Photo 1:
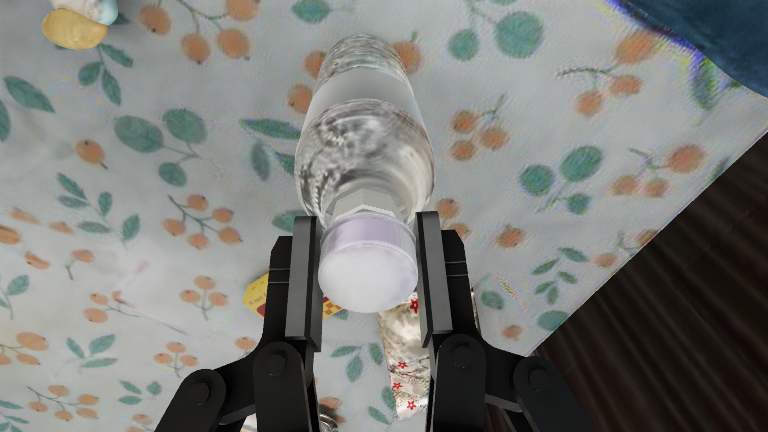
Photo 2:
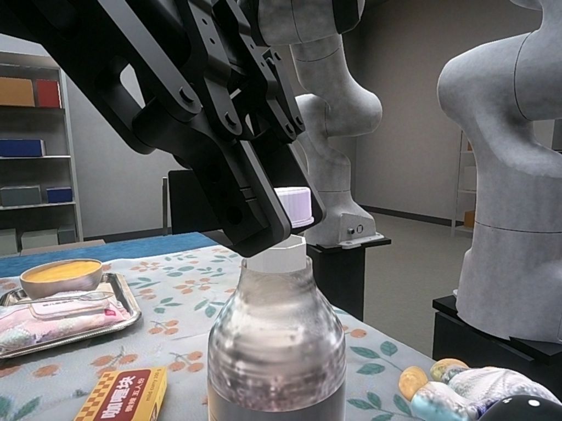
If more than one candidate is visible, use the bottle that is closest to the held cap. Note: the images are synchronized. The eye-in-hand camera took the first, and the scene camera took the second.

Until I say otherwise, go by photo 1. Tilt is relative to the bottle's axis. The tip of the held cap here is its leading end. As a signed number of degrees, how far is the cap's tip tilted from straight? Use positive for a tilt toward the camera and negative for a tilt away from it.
+5°

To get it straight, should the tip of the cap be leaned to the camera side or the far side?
Lean it 5° to the far side.
